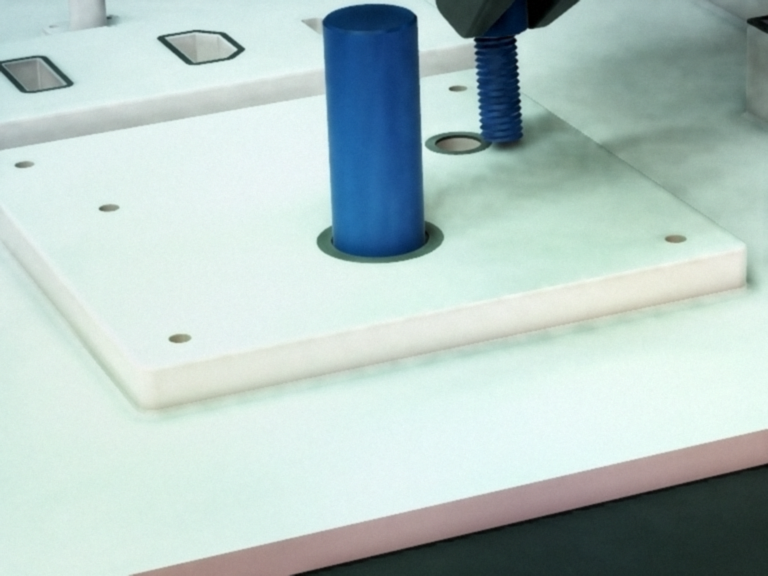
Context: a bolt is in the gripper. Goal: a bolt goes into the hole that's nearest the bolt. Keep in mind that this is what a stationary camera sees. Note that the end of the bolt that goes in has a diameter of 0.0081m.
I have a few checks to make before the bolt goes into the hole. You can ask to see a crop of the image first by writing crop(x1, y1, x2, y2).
crop(410, 0, 640, 230)
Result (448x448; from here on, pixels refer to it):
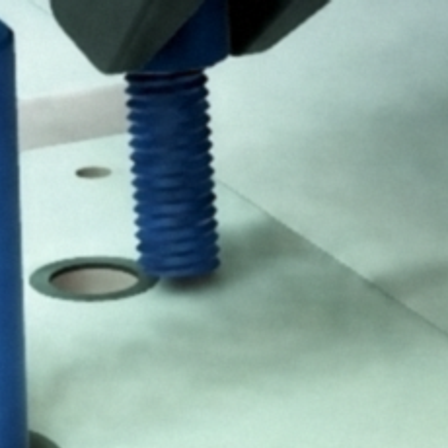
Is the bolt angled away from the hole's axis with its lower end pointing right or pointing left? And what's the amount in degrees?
right, 2.5 deg
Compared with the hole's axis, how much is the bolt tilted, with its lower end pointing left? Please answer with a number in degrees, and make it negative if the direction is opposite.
-2.5
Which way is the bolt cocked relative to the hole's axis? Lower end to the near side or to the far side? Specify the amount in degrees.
near side, 6.6 deg
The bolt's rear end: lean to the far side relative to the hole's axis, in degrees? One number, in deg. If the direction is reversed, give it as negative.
+6.6
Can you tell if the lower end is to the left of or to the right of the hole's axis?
right
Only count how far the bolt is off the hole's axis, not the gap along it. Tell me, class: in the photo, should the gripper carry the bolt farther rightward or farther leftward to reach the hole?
It should carry it farther leftward.
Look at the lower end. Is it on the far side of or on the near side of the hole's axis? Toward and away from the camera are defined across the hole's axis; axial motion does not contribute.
near side
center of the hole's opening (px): (94,278)
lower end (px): (178,266)
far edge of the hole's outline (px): (93,262)
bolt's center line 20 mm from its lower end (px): (165,64)
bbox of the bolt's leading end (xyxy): [137, 256, 220, 276]
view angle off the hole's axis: 69.8 deg
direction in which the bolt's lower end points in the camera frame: [0.08, 0.96, 0.28]
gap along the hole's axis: 1.7 mm
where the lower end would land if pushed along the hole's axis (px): (179,283)
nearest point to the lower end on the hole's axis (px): (93,261)
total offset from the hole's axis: 8.5 mm
